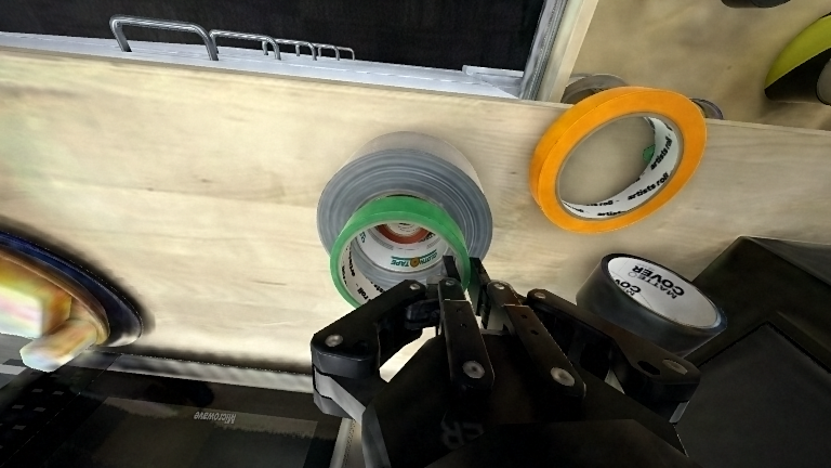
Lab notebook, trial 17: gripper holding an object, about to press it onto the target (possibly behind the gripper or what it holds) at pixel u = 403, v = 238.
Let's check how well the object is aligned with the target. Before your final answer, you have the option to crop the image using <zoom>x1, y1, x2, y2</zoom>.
<zoom>230, 0, 580, 350</zoom>
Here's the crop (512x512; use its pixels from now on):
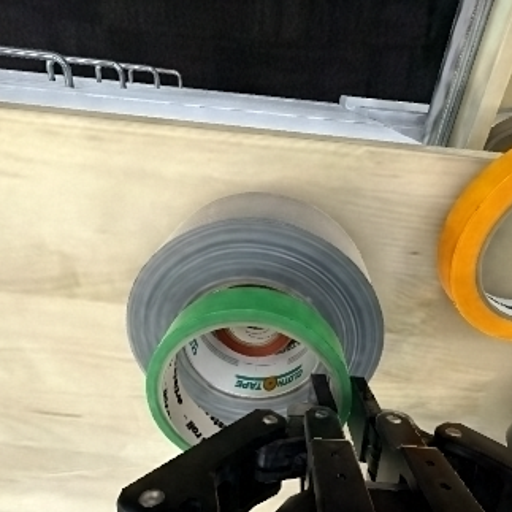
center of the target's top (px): [252, 348]
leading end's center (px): [252, 371]
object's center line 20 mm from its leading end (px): [248, 396]
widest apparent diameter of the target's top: 260 px
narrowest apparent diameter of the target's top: 212 px
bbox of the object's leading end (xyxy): [162, 286, 344, 437]
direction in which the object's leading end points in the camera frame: [0.04, -0.50, 0.87]
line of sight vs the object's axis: 35°
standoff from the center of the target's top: 19 mm
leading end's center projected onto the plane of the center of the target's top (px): [256, 348]
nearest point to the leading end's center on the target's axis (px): [248, 371]
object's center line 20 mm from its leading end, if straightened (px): [247, 399]
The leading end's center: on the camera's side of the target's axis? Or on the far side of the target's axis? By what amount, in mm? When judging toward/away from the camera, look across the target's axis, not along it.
camera's side, 1 mm
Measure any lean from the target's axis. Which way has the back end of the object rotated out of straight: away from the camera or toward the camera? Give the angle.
Toward the camera, 6°
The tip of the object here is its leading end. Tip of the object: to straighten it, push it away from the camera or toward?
Toward
